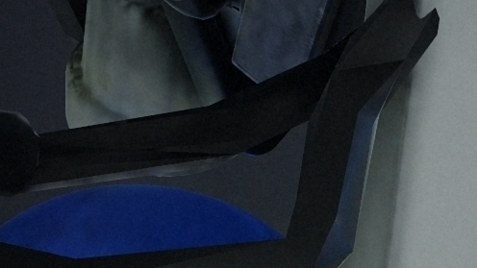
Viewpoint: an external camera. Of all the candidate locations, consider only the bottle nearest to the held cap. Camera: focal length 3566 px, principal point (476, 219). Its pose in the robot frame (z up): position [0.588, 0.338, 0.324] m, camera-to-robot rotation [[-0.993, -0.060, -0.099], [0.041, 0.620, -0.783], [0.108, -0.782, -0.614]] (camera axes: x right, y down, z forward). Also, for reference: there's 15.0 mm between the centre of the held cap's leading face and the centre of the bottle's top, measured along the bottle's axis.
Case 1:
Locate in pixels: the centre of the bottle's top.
(144, 216)
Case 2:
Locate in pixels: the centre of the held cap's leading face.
(162, 113)
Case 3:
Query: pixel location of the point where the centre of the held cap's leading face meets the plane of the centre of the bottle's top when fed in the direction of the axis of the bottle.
(156, 203)
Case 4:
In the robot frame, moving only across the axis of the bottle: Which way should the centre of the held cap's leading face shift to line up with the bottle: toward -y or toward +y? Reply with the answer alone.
+y
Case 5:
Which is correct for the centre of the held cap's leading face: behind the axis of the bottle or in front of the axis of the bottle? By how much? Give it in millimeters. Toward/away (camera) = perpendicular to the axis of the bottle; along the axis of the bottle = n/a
Behind, 3 mm
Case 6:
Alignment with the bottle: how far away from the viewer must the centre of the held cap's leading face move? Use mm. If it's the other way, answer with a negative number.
-3
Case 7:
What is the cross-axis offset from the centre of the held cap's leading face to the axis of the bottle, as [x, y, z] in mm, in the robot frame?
[1.6, 2.9, 0.0]
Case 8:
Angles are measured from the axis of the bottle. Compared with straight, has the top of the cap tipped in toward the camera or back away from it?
It has tipped 4.2 degrees in toward the camera.
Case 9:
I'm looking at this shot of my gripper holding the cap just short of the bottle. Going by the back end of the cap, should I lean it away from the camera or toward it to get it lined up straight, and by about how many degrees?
Away from the camera, 4.2°
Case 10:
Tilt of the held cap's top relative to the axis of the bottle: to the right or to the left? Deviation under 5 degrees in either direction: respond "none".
none
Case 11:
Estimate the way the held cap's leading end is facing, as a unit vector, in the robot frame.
[-0.03, -0.07, -1.00]
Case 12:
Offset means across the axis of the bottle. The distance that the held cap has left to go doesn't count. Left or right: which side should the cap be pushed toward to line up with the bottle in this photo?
left
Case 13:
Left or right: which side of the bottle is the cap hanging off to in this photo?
right
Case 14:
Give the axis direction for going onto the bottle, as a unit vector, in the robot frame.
[0.00, 0.00, -1.00]
